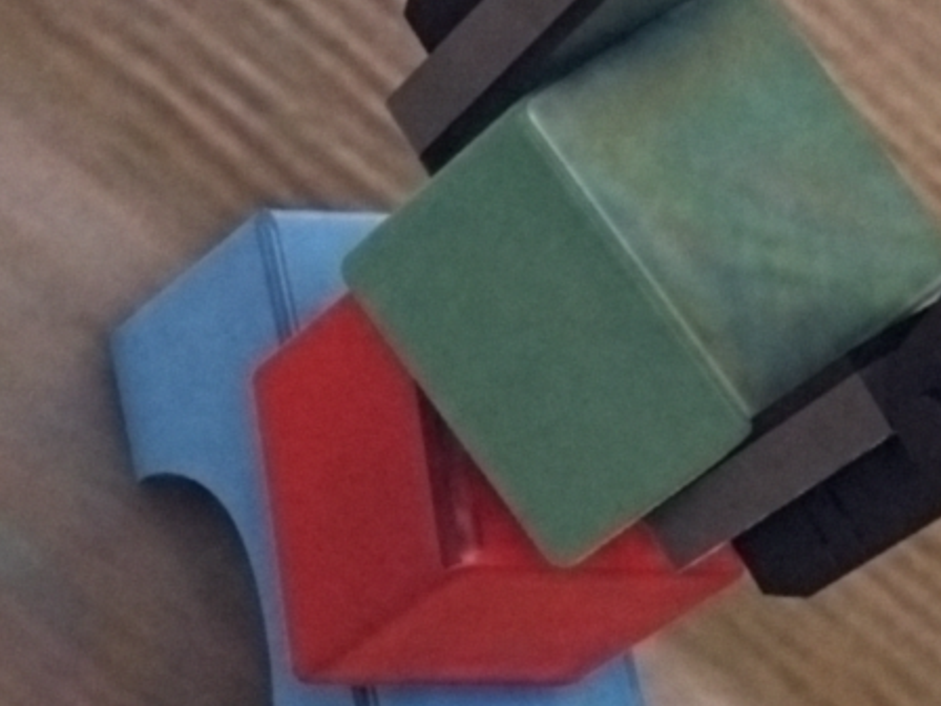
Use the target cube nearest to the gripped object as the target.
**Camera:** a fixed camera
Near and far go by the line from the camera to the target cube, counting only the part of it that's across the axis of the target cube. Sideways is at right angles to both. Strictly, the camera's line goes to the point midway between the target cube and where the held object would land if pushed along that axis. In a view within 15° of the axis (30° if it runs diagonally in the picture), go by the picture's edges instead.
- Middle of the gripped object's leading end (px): [555, 342]
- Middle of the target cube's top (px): [589, 403]
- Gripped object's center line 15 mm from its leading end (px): [654, 266]
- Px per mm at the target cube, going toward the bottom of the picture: 12.1
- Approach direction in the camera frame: [-0.58, 0.36, 0.73]
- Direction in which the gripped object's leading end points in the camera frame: [-0.58, 0.38, 0.72]
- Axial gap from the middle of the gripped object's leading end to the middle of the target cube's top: 6.5 mm
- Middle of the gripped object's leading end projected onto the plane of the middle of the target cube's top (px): [514, 372]
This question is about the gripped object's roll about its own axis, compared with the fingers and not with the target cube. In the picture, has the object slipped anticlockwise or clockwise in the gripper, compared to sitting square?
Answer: anticlockwise
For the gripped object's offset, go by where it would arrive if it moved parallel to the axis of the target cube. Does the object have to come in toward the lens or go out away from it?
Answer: out
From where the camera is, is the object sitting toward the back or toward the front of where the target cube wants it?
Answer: front
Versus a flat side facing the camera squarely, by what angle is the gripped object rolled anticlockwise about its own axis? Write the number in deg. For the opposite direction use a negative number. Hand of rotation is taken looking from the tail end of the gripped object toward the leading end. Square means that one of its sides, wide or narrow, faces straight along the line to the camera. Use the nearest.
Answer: -2
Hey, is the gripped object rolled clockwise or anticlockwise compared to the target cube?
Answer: Anticlockwise
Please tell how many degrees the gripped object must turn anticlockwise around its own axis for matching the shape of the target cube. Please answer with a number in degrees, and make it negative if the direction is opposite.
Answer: -33
